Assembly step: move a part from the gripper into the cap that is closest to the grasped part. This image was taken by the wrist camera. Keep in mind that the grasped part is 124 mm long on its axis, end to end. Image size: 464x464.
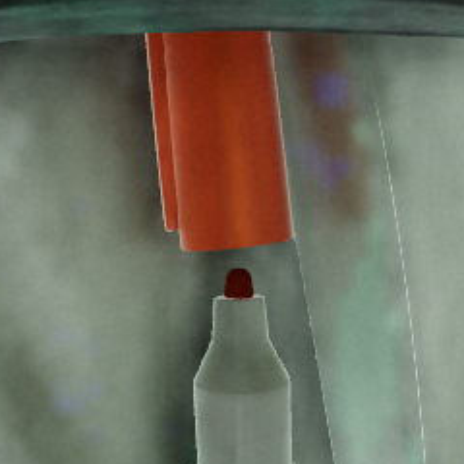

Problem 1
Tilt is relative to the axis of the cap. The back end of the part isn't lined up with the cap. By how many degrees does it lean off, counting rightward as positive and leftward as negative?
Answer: -5°

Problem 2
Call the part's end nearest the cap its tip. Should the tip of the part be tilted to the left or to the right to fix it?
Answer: The tip should be tilted to the left.

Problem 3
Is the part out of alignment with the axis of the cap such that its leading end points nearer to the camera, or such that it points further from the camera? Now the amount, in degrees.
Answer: further, 4 deg

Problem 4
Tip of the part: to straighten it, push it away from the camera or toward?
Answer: Toward

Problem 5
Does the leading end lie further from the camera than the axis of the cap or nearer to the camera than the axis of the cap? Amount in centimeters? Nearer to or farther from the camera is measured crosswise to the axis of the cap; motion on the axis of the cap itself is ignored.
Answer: Unclear from this view: probably between 1.20 cm nearer and 0.20 cm further. A closer look or another angle would help.

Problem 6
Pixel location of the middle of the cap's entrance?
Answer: (237, 242)

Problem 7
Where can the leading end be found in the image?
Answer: (238, 268)

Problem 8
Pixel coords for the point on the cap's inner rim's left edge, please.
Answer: (188, 248)

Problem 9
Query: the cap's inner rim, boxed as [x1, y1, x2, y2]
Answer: [188, 236, 287, 250]

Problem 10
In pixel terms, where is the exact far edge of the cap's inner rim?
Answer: (237, 238)

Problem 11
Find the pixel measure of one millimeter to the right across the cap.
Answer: 7.1

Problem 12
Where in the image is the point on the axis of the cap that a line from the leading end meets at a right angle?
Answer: (240, 266)

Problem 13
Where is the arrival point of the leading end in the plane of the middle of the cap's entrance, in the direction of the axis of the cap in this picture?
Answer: (235, 244)

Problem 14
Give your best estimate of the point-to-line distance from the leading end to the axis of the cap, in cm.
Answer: 0.20 cm
